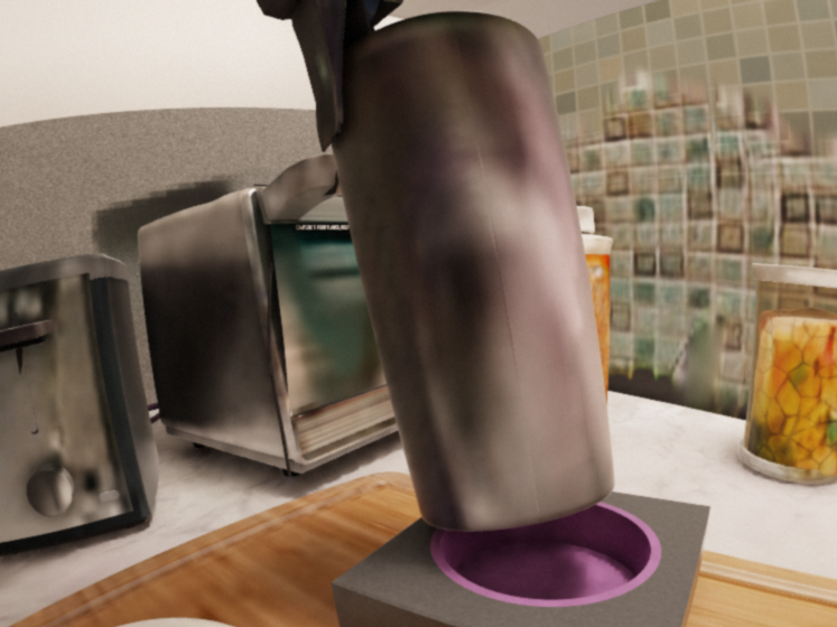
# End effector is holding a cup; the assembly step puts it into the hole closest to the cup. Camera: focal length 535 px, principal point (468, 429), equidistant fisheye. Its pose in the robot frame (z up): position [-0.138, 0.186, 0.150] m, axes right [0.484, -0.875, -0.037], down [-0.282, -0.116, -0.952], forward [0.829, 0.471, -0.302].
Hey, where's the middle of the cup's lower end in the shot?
(518, 502)

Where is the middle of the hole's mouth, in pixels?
(545, 540)

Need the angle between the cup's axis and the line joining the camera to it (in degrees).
77°

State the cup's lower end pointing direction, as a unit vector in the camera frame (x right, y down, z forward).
[0.18, 0.98, 0.08]

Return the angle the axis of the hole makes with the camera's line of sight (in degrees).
60°

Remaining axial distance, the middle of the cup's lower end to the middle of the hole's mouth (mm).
9.8 mm

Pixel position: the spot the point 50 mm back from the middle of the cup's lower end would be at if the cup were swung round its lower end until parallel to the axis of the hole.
(516, 368)

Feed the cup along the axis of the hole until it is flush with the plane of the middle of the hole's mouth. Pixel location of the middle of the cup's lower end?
(518, 525)

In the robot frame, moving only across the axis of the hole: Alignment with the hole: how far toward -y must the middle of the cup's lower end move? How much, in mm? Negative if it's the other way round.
13.5

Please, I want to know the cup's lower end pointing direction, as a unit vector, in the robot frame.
[-0.12, -0.24, -0.96]

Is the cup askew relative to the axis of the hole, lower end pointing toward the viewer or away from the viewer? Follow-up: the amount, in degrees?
toward, 12°

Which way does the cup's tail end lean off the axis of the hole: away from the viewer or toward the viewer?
away

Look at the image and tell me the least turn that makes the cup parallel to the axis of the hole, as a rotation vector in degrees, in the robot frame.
[14, -7, 0]

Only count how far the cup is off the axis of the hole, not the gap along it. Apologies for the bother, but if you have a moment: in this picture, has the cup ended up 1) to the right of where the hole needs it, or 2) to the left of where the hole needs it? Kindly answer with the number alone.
2

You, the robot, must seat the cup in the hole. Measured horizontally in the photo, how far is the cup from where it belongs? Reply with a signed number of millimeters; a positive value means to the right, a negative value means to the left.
-10.2 mm

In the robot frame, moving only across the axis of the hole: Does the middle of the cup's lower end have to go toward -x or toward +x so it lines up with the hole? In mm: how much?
-x, 6.2 mm

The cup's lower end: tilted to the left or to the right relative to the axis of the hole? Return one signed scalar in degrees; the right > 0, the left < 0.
10

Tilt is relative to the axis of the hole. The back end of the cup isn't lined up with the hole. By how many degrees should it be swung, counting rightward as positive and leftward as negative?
+10°

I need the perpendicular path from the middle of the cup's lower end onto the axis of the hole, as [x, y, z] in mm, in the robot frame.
[-6.2, -13.5, 0.0]

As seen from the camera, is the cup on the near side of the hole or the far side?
far

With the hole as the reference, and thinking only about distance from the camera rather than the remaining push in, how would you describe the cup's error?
Further from the camera than the target
